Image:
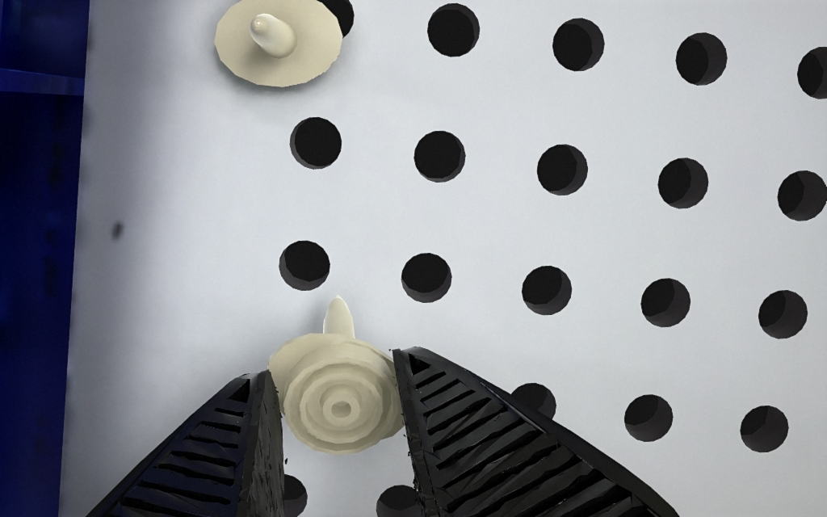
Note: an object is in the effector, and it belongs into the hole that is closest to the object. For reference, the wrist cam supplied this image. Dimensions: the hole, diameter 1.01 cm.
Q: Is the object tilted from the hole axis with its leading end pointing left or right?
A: Left
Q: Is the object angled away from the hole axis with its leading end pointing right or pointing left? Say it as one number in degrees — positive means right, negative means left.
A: -3
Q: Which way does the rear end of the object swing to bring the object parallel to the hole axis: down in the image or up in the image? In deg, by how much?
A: Up, 15 degrees
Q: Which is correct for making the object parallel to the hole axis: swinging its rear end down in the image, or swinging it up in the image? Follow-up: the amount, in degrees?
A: Up, 15 degrees
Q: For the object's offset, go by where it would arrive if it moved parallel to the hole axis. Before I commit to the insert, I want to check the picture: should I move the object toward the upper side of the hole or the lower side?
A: Move it toward the upper side in the picture.
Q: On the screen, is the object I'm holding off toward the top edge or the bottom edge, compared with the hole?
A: bottom
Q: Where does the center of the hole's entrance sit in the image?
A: (304, 265)
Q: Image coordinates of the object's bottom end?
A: (337, 294)
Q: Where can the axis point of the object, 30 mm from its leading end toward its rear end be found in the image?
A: (340, 379)
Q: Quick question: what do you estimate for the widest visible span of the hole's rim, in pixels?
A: 51 px
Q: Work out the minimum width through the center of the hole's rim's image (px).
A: 50 px
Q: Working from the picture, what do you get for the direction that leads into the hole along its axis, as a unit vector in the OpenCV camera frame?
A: [-0.03, -0.15, 0.99]
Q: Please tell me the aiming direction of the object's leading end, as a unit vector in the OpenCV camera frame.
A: [-0.09, -0.40, 0.91]
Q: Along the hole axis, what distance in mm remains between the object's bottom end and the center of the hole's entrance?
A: Unclear when looking along the axis: about 14 to 35 mm. A side view would settle it.
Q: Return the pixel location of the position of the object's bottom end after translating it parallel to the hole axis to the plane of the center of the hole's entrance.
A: (341, 278)
